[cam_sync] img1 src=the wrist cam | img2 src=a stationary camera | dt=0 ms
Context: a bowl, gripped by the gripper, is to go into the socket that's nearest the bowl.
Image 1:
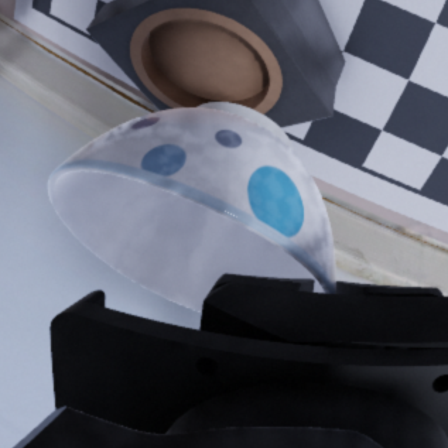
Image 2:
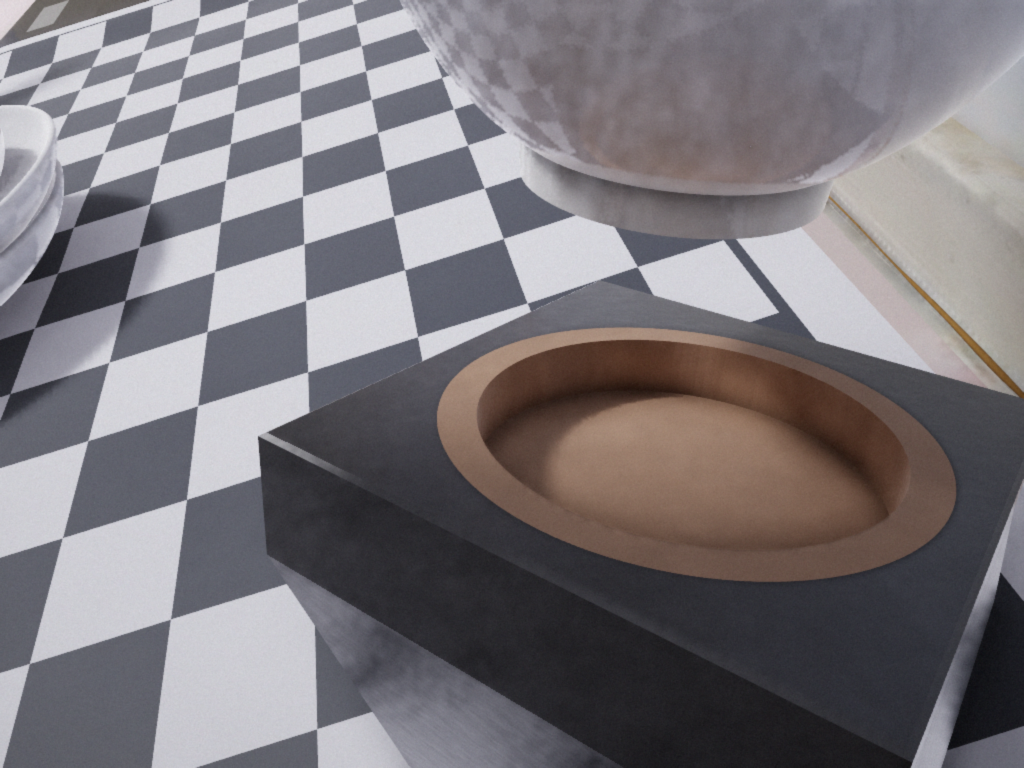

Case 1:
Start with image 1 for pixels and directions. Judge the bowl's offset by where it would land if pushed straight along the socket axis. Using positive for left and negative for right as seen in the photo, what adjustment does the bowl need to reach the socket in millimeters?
+27 mm

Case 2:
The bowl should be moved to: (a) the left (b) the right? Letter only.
a

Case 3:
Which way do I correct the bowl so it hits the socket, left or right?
left

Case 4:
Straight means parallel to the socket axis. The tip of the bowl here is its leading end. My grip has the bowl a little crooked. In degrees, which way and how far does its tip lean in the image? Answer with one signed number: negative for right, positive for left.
-7°

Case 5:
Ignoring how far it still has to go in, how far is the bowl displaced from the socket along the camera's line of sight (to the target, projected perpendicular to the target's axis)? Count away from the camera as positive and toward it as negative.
+1 mm

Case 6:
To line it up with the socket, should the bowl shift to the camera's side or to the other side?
the camera's side

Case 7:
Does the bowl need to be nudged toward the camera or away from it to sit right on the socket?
Toward it
